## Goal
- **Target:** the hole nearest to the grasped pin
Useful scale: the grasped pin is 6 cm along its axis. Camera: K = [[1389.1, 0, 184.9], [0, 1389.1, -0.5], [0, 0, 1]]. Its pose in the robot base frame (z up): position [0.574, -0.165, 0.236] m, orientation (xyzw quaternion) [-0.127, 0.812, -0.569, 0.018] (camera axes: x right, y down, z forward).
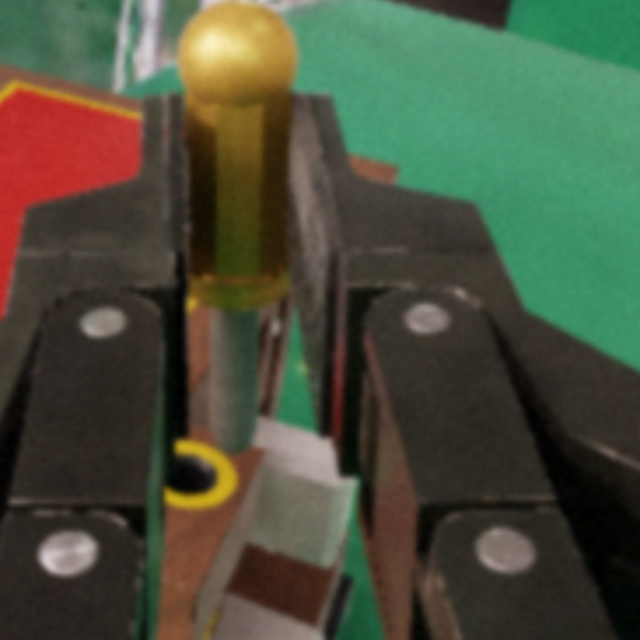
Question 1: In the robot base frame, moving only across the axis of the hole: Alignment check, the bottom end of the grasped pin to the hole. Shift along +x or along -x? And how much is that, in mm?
5.6 mm +x

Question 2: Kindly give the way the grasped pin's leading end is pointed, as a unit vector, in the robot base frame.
[-0.12, 0.00, -0.99]

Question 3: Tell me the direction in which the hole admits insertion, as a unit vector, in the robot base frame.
[0.00, 0.00, -1.00]

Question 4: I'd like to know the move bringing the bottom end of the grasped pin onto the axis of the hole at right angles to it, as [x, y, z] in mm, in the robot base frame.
[5.6, -2.1, 0.0]

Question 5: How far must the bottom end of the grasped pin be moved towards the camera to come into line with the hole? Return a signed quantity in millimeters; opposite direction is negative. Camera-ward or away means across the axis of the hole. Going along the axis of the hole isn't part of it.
-2.7

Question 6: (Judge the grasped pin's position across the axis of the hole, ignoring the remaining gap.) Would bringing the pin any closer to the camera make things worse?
Yes

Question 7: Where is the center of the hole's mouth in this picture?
x=187, y=473

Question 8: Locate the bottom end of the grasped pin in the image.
x=233, y=446

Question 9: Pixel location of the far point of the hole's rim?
x=190, y=455

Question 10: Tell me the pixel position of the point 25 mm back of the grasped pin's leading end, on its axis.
x=235, y=273

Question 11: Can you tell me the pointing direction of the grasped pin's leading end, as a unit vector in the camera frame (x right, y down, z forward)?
[0.00, 0.94, 0.33]

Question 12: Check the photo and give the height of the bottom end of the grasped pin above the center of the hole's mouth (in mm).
7.6

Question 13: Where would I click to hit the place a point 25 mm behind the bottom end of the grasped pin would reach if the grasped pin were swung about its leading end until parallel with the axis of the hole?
x=259, y=277

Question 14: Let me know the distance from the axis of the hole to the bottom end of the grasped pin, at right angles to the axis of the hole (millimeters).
6.0
